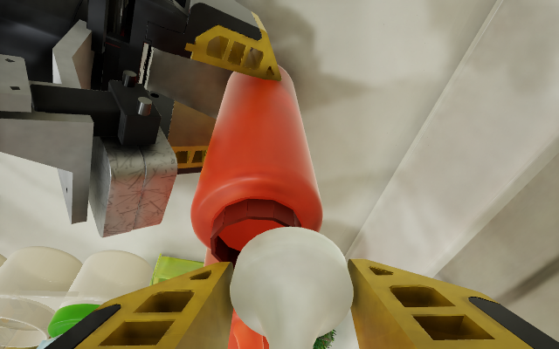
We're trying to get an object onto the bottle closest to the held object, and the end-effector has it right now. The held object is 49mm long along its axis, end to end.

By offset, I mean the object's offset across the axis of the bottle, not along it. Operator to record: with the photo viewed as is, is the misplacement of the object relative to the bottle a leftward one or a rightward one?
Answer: Rightward
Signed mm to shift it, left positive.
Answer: 12.1 mm
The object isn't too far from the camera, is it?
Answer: Yes, it is.
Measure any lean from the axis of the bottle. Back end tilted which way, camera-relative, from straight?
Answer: Toward the camera.
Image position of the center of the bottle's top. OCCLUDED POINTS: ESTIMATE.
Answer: [257, 248]
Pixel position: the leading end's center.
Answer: [290, 272]
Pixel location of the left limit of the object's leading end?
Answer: [235, 272]
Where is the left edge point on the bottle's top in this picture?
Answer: [210, 250]
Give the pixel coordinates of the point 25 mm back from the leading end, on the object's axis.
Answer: [290, 335]
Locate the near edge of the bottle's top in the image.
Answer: [253, 216]
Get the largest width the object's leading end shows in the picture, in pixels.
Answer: 111 px
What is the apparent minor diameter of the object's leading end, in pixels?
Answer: 89 px
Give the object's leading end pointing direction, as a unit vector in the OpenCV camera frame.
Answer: [0.04, -0.36, 0.93]
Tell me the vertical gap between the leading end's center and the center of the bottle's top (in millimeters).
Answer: 7.1 mm
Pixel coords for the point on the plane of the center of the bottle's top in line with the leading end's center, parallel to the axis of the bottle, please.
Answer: [289, 255]
